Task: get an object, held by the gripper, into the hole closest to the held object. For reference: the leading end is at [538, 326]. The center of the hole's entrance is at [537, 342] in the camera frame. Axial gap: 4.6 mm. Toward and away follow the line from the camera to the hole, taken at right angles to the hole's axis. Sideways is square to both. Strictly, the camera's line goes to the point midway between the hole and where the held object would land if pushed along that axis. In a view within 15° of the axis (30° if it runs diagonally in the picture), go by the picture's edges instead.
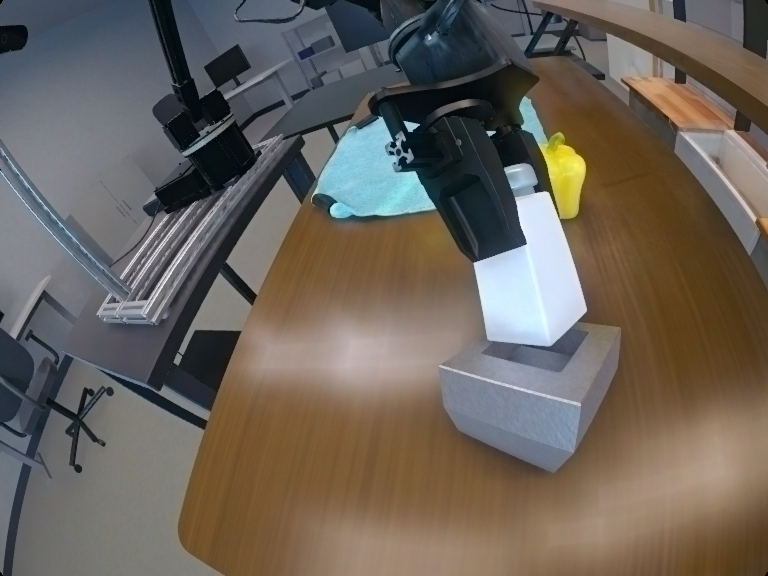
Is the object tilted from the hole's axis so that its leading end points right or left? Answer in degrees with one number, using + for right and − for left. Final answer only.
10

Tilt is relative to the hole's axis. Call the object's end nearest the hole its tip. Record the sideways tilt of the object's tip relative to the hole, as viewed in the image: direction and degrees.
Right, 10°

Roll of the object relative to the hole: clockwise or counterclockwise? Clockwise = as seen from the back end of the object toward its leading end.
clockwise

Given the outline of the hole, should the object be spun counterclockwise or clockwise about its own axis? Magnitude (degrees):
counterclockwise, 8°

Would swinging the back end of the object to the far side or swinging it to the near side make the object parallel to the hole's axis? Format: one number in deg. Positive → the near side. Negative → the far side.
3

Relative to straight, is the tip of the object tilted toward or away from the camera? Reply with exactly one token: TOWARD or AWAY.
TOWARD

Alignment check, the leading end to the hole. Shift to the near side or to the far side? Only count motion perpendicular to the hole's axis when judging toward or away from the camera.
near side

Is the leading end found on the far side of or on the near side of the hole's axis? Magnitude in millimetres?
far side, 6.5 mm

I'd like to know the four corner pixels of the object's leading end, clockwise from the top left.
[485, 342], [529, 311], [589, 310], [550, 347]

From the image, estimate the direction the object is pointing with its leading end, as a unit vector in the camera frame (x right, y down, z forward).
[0.32, 0.94, 0.11]

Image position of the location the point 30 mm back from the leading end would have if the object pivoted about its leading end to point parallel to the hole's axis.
[534, 259]

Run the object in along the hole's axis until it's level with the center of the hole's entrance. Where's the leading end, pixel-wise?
[538, 336]
